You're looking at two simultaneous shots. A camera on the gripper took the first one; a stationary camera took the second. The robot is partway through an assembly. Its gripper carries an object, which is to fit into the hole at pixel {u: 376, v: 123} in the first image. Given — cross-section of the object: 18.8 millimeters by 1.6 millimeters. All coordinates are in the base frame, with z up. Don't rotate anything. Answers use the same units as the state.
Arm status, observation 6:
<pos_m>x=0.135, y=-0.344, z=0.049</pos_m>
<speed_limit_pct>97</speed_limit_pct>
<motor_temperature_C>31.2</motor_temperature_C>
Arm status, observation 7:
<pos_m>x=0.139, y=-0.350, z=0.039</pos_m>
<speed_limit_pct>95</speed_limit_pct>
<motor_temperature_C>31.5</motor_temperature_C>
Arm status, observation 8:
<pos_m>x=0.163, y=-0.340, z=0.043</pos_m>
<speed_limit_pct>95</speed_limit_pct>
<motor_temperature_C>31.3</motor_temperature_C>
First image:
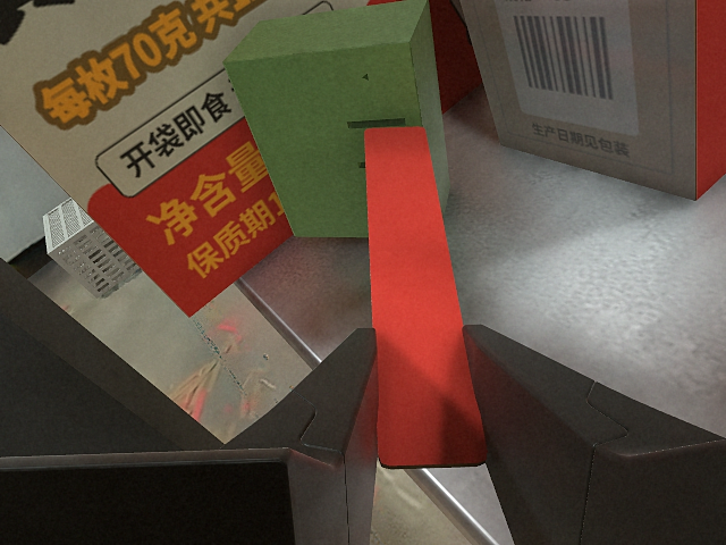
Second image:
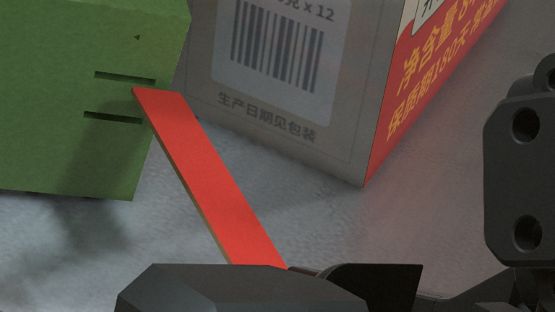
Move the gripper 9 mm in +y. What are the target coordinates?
x=0.163, y=-0.331, z=0.043

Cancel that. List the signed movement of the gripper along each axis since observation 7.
x=0.024, y=0.010, z=0.004

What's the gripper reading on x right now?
0.163
